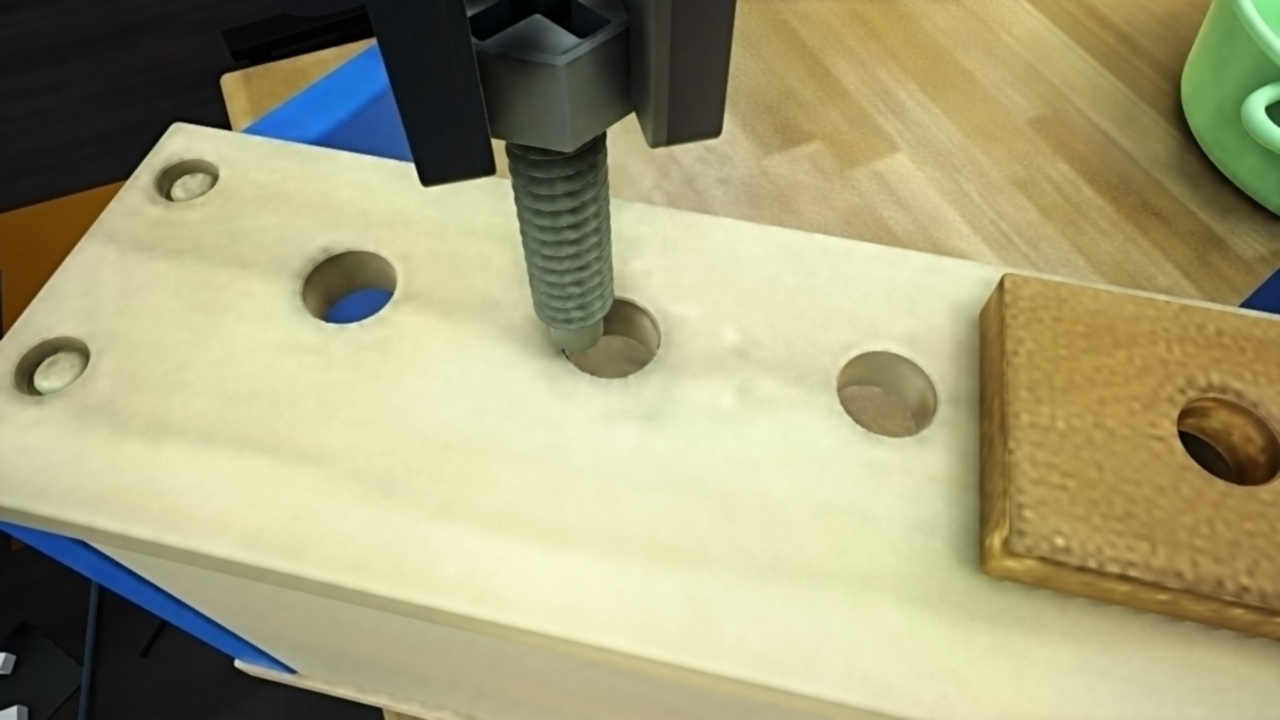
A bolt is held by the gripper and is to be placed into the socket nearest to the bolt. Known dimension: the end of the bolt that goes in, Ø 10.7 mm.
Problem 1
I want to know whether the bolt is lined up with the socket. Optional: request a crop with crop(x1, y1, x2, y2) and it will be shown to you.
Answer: crop(420, 110, 750, 440)
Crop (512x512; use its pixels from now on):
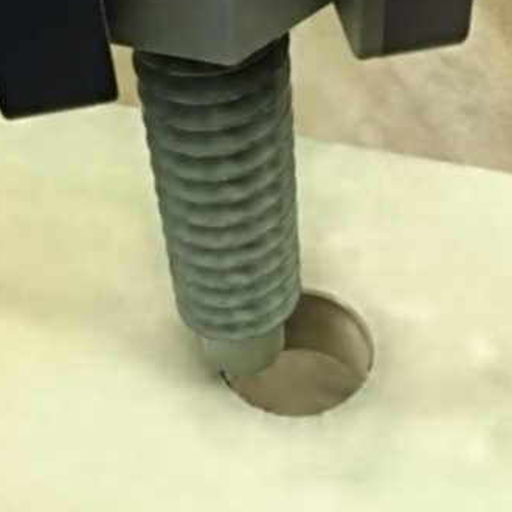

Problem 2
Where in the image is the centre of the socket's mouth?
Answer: [295, 350]

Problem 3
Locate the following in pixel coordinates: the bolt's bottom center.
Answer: [244, 346]

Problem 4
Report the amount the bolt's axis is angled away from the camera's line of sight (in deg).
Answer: 37°

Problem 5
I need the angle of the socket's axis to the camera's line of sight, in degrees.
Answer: 34°

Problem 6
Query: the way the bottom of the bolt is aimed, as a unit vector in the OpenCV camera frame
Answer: [0.00, 0.57, 0.82]

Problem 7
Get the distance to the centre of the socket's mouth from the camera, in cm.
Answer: 11.7 cm

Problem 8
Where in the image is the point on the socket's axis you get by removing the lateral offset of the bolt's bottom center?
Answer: [295, 339]

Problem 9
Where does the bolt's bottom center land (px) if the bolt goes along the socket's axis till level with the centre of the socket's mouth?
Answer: [245, 357]

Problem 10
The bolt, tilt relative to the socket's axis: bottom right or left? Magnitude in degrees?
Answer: Right, 1°

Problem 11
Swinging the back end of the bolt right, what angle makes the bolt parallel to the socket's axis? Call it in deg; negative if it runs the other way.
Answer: 1

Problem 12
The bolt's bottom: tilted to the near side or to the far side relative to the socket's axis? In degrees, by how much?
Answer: Near side, 2°

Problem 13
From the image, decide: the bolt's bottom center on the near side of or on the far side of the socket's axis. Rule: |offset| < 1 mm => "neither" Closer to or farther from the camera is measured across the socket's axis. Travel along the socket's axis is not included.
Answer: neither
